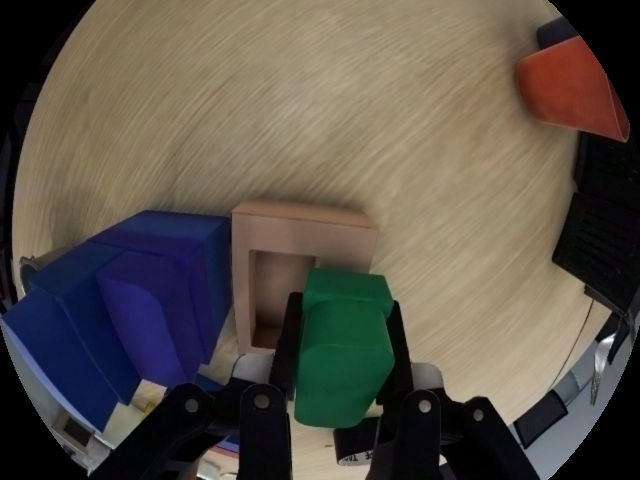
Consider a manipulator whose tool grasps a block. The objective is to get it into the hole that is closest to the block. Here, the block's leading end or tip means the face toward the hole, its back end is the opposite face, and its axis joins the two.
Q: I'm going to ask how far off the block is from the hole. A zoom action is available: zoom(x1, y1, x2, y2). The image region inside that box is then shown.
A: zoom(220, 160, 490, 430)
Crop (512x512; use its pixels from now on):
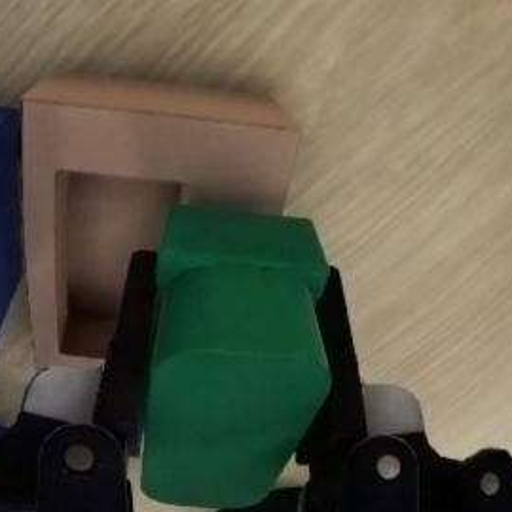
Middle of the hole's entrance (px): (114,282)
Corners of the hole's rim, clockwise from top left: (54,168), (191,182), (163,363), (58,354)
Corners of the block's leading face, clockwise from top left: (168,201), (313,217), (257,395), (150,386)
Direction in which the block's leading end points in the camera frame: [0.05, -0.36, 0.93]
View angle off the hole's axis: 39°
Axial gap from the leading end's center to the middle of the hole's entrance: 13.7 mm
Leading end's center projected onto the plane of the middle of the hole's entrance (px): (214,284)
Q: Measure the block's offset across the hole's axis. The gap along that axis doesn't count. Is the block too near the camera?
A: No
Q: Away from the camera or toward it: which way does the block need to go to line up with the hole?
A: toward
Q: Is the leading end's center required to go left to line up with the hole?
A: Yes
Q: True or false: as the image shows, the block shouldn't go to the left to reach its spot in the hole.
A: False
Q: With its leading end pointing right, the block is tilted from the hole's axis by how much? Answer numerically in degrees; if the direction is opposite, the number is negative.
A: 7
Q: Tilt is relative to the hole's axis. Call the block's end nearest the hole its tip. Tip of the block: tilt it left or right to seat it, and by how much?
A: Left by 7°
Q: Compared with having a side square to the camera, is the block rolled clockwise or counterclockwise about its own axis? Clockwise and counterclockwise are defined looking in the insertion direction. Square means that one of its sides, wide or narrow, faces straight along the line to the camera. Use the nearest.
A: Clockwise
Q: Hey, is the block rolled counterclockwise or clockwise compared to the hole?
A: Counterclockwise
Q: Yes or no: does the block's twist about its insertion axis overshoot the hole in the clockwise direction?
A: No
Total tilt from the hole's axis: 7°
